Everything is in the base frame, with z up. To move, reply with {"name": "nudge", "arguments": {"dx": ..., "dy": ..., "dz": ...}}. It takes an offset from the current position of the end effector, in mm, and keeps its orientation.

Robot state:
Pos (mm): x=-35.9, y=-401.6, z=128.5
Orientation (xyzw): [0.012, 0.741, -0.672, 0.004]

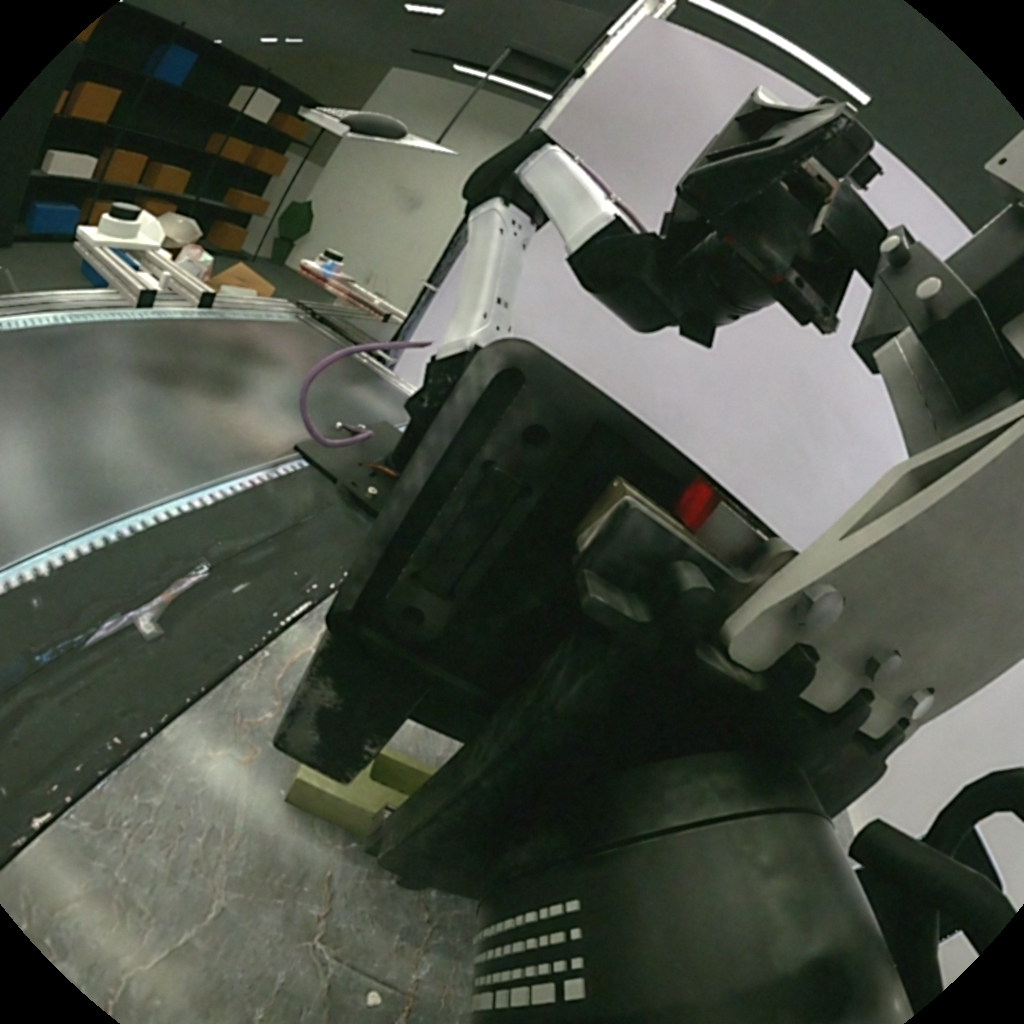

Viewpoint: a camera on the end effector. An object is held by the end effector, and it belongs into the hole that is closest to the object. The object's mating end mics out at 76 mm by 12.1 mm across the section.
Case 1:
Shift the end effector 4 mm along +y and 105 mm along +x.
{"name": "nudge", "arguments": {"dx": 105.0, "dy": 4.0, "dz": 0.0}}
